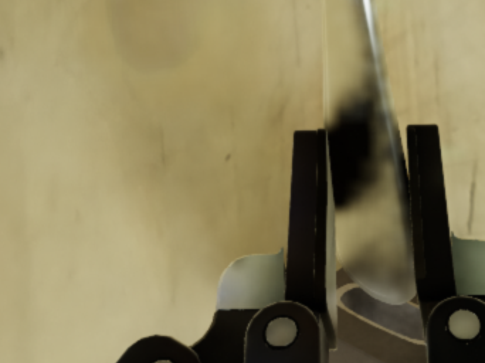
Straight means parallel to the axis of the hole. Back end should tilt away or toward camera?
away

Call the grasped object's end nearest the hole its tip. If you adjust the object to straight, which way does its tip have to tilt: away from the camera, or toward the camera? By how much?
Toward the camera, 14.0 degrees

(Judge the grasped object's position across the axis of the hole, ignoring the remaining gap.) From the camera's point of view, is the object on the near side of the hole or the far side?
The far side.

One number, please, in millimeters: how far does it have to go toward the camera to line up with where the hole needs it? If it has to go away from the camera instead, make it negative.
+1.8 mm

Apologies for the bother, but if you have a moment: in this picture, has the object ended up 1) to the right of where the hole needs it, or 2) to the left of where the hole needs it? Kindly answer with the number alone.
2

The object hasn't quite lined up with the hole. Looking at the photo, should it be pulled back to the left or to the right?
It should be pulled back to the right.
